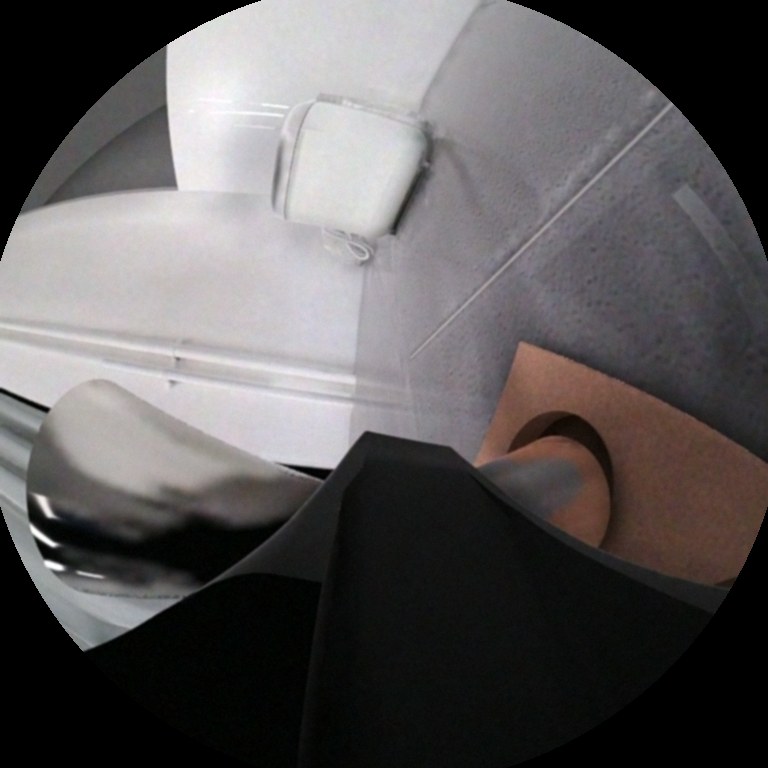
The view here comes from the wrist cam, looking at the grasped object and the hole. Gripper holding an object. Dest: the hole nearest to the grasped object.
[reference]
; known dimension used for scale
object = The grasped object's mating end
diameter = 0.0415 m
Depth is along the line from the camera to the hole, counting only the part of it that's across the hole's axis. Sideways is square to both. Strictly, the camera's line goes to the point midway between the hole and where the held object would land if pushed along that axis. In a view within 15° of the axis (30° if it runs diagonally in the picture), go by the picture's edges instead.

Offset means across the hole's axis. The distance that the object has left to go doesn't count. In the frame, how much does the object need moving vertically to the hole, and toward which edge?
6.5 mm, toward the top edge
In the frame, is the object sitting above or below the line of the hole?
Below
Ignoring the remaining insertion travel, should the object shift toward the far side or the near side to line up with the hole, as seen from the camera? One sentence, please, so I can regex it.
It should shift toward the far side.
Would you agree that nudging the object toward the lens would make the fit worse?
Yes
